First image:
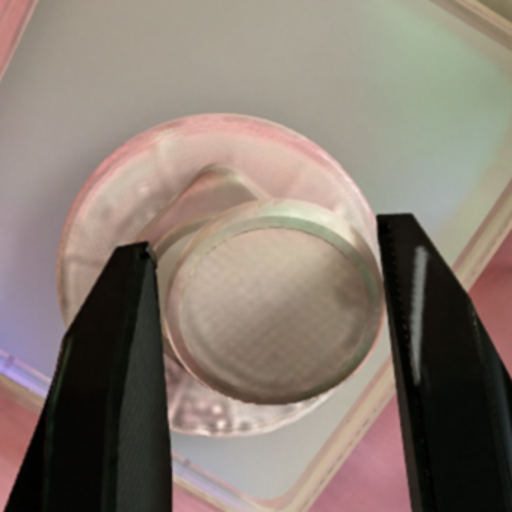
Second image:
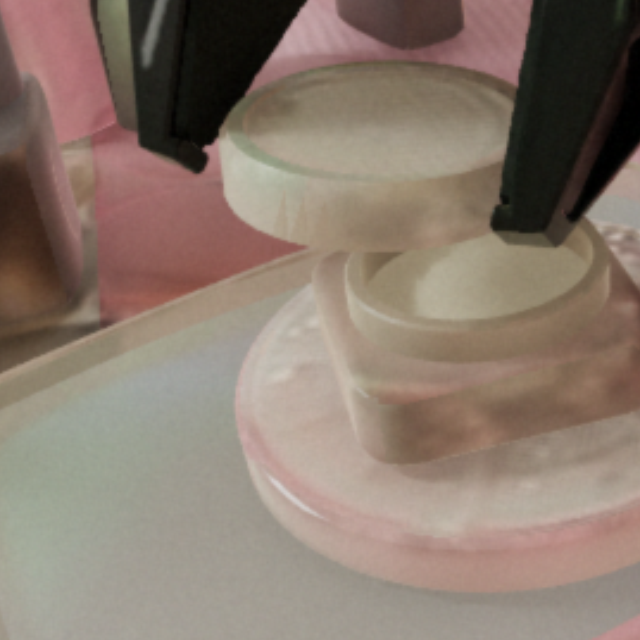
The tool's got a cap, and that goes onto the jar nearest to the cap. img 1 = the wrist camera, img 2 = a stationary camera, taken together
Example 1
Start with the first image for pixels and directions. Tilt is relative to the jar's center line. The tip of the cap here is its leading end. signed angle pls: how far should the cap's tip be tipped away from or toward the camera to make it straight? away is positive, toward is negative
+4°
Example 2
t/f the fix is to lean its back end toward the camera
true
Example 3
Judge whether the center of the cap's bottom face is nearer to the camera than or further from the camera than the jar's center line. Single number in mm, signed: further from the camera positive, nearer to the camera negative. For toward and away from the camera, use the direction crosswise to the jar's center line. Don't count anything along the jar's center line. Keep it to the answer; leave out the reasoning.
-1.6
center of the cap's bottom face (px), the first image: (274, 297)
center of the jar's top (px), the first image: (220, 293)
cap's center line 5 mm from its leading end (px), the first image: (273, 310)
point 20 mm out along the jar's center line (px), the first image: (219, 338)
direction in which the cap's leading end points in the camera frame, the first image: [0.10, -0.34, 0.93]
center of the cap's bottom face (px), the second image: (384, 176)
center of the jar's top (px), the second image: (474, 257)
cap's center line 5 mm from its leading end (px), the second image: (384, 129)
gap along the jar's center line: 8.7 mm
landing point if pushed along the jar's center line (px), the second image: (396, 251)
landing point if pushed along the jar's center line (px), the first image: (271, 280)
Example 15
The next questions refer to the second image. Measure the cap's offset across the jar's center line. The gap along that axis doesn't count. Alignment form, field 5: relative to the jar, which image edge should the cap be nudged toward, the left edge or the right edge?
Right edge
